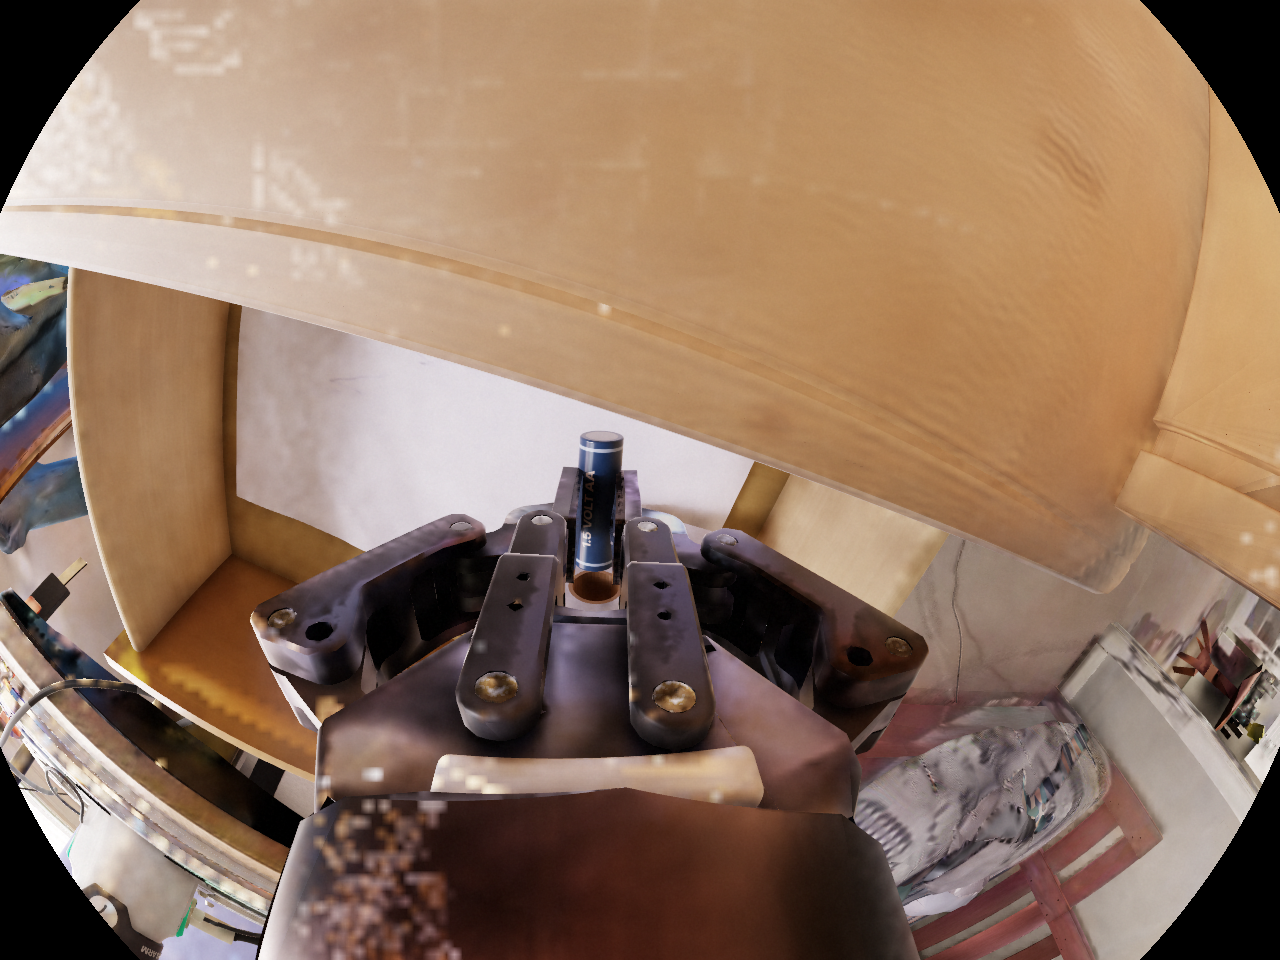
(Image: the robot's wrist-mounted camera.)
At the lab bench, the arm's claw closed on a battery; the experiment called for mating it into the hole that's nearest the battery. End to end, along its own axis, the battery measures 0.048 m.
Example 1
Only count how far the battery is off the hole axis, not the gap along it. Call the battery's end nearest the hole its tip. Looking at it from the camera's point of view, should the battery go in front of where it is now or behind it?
front

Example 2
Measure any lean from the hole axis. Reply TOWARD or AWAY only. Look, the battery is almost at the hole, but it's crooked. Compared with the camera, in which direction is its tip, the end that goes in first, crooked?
TOWARD

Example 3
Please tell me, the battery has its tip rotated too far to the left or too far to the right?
Too far to the left.

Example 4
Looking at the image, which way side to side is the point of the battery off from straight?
Left

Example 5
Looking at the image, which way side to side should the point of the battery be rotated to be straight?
Right

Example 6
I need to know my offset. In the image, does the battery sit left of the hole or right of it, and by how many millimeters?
Left of it, 0.9 mm
